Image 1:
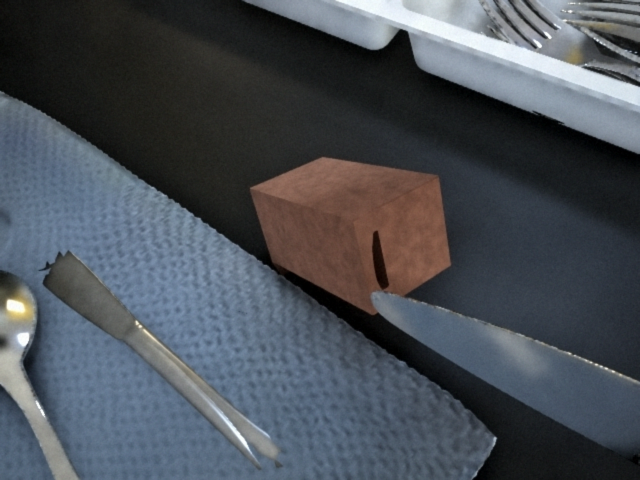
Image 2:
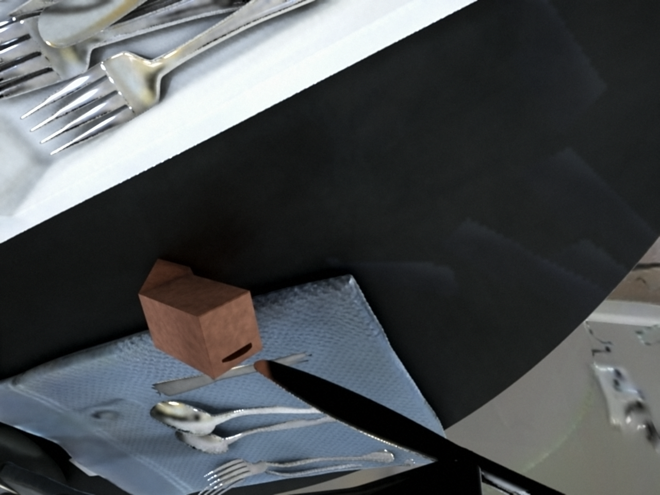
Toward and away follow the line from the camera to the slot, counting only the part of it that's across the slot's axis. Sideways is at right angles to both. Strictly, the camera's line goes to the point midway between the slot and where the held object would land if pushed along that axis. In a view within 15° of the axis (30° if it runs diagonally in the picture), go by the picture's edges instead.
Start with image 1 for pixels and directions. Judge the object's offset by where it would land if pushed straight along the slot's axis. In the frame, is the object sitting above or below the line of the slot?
Below
